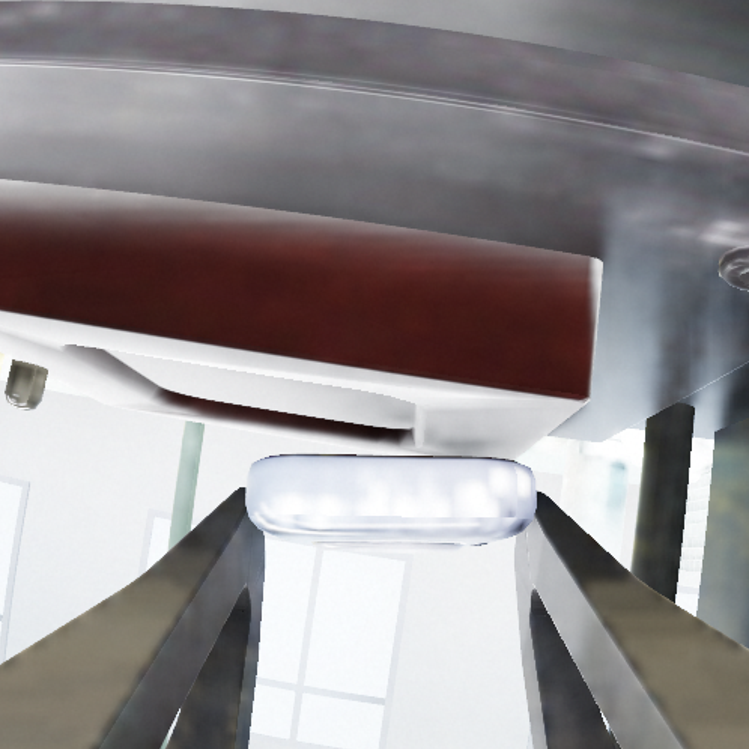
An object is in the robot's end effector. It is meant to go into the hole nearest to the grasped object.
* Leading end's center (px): (388, 474)
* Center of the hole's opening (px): (261, 406)
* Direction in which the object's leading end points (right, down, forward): [0.00, -0.96, 0.28]
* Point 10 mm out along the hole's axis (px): (248, 474)
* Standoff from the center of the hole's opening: 6.3 mm
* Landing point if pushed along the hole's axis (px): (395, 433)
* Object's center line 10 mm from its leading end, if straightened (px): (378, 540)
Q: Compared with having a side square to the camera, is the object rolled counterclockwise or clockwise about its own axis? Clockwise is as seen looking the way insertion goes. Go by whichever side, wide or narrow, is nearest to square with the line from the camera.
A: Clockwise
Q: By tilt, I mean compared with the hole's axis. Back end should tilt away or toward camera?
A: away
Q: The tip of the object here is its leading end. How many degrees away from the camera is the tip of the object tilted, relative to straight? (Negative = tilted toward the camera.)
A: 3°
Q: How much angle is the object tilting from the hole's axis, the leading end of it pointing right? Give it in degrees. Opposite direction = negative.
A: -8
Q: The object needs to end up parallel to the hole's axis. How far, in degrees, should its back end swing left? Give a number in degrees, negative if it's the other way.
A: +8
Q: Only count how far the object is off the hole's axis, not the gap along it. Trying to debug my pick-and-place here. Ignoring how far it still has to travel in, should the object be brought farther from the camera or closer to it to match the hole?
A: Closer
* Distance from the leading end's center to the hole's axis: 20.8 mm
